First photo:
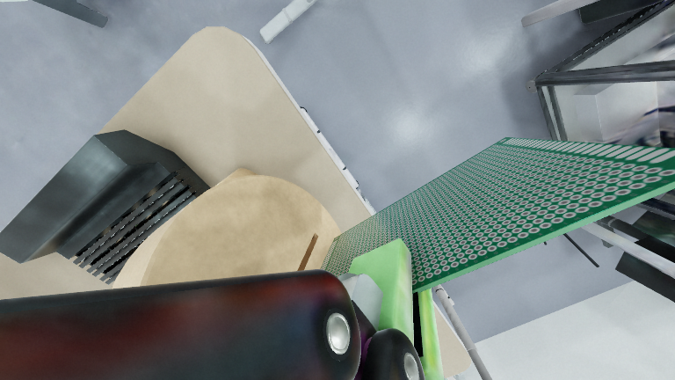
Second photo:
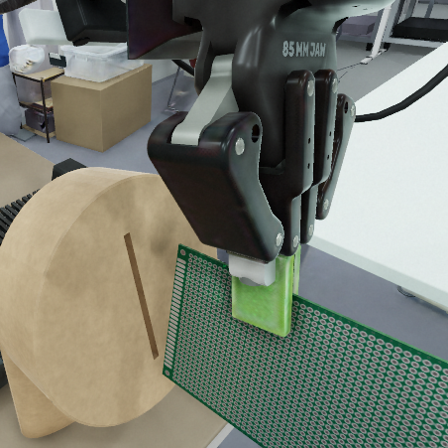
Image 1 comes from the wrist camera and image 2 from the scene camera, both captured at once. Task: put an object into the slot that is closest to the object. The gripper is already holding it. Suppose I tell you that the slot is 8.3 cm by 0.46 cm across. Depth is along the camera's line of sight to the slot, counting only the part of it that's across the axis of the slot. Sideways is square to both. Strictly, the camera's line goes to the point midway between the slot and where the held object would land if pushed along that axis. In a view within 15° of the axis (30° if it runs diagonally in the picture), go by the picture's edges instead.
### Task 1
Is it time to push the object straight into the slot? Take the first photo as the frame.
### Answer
Not yet. Tilt the object's tail end 11° toward the bottom of the picture and 5° toward the viewer, pivoting on its leading end. Roll it 13° anticlockwise, as seen from its tail end. Shift the object 0.15 cm toward the bottom of the picture. Then push it straight in.
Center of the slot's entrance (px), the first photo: [294, 283]
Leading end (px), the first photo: [318, 274]
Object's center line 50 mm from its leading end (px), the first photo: [397, 232]
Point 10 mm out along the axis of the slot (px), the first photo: [306, 280]
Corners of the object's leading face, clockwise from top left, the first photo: [334, 238], [335, 240], [288, 346], [285, 343]
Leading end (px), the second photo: [170, 312]
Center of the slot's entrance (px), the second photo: [142, 298]
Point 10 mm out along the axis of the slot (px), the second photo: [155, 305]
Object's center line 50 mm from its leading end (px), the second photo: [265, 368]
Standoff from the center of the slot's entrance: 1.97 cm
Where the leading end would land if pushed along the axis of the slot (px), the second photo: [143, 299]
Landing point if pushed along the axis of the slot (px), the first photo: [294, 281]

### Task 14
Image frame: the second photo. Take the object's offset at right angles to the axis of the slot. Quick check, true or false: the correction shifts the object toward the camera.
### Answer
True
